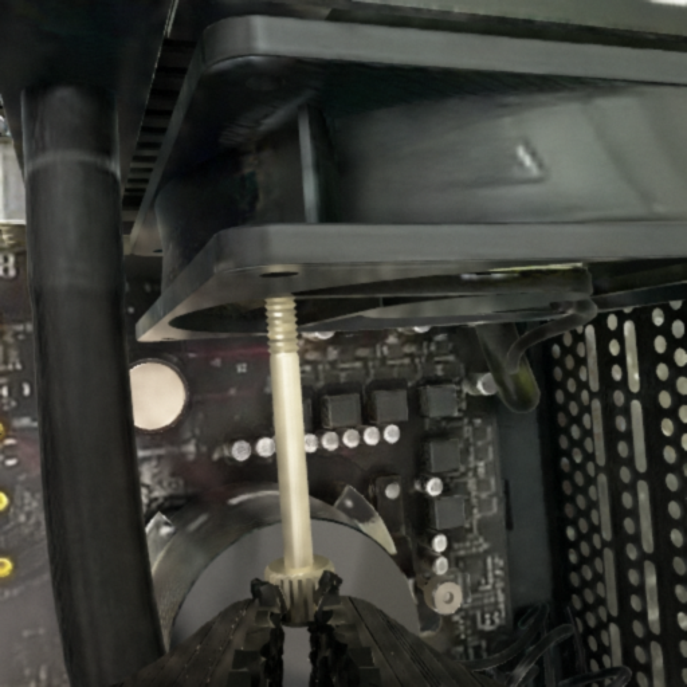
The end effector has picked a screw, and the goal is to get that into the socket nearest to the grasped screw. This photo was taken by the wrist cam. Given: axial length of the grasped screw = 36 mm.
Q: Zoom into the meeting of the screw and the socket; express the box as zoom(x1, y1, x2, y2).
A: zoom(100, 220, 470, 590)
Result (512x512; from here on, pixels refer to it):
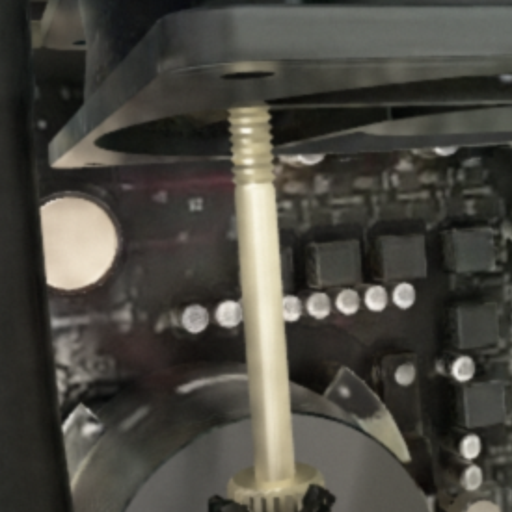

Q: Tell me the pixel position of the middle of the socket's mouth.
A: (246, 74)

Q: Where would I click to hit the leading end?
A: (248, 101)

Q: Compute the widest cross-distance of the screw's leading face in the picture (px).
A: 44

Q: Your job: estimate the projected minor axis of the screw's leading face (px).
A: 2

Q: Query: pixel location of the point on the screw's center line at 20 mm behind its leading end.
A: (266, 351)

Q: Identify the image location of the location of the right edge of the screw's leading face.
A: (270, 100)

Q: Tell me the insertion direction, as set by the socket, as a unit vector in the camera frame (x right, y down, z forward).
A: [-0.08, -1.00, 0.02]

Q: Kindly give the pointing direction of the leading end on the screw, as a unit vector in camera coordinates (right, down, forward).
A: [-0.07, -1.00, -0.04]

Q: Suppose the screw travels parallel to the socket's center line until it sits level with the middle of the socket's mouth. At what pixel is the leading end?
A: (246, 77)

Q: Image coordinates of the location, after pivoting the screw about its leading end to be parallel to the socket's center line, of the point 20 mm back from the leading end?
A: (267, 354)

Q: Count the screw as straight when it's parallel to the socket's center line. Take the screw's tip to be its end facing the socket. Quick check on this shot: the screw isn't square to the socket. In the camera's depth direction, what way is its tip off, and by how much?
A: Toward the camera, 3°

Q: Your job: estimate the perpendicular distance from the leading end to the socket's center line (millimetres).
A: 1.7
